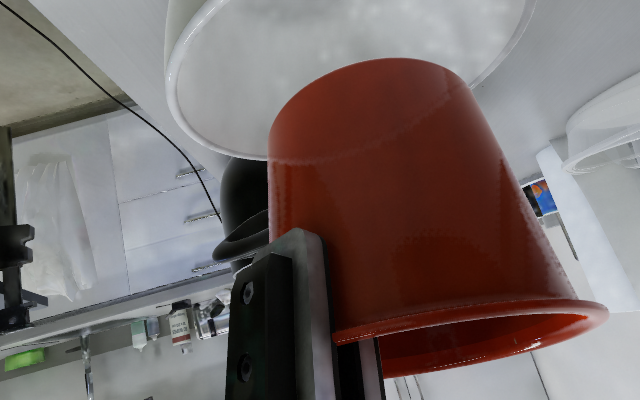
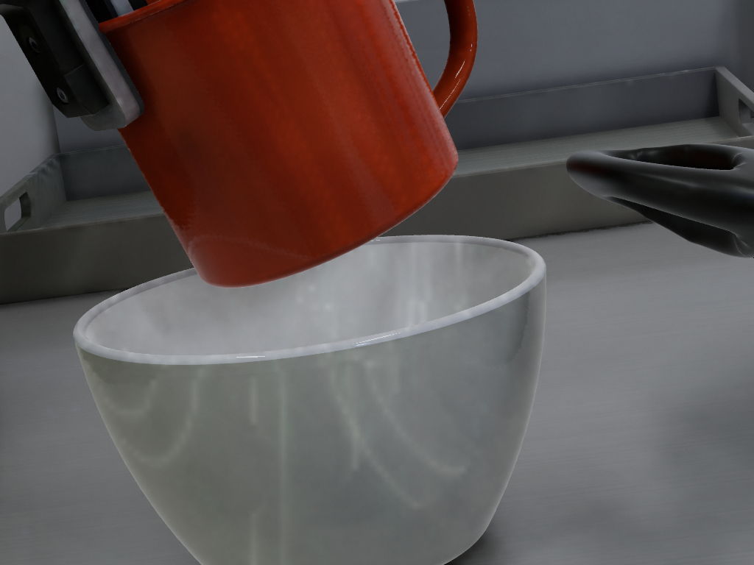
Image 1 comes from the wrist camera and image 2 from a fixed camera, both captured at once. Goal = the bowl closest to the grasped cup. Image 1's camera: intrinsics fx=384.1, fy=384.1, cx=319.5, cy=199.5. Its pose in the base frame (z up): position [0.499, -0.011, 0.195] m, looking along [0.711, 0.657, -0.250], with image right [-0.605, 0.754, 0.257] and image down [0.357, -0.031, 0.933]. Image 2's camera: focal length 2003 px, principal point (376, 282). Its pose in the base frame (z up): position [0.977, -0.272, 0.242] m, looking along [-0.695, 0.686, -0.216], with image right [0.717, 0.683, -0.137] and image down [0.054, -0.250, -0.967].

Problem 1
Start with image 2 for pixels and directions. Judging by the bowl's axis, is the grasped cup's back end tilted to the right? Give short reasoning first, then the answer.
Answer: Leading end at (331, 220)
50 mm back along its center line: (252, 58)
If it were straight, that would be at (305, 39)
The difference has a component of 55.5 px to the left
At about 3.73 px/mm, that's 55.5 / 3.73 = 14.9 mm
Its back end leans asin(14.9 / 50) = 17° that way, so its leading end points to the right
So: no
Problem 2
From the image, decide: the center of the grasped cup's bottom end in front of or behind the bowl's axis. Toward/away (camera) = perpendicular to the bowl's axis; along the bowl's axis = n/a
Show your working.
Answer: Image 2: leading end at (331, 220), bowl at (308, 290)
Image 1: leading end at (369, 138), bowl at (352, 86)
Let g be the gap along the axis, d the offset away from image 2's camera, and s the offset to the right in image 2
s ≈ 9.1 mm
In image 2 it looks 18.2 mm out along the axis: 0.98 g + 0.22 d = 18.2
In image 1 it looks 0.2 mm across the axis (right is positive): 0.99 d - 0.1 s = 0.2
Solving: g = 18.3 mm, d = 1.1 mm
So: behind
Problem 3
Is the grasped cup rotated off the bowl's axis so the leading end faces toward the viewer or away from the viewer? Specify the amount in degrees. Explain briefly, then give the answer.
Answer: If it were straight, the grasped cup would be seen about 79° from end-on
It's seen about 75° from end-on
Its back end leans 79 - 75 = 4° toward the viewer, so its leading end points away from the viewer
So: away, 4 degrees
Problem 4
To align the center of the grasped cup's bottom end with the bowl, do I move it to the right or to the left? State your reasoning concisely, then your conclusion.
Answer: Leading end at (331, 220), bowl at (308, 290)
Gap along the axis ≈ 18.4 mm
Pushed straight in, it lands at (341, 284)
Its miss has a component of 32.9 px to the right
Scale that way ≈ 3.62 px/mm
Offset = 32.9 / 3.62 = 9.1 mm
So: left
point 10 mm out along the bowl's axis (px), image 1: (359, 110)
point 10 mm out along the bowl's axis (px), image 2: (303, 255)
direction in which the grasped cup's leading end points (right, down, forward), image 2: [0.42, 0.86, 0.30]
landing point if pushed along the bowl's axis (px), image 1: (356, 97)
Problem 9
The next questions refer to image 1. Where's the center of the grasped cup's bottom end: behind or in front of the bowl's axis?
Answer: behind
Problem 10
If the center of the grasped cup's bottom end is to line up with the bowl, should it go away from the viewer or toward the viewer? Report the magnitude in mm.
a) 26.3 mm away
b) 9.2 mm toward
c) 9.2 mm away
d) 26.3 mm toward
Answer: b
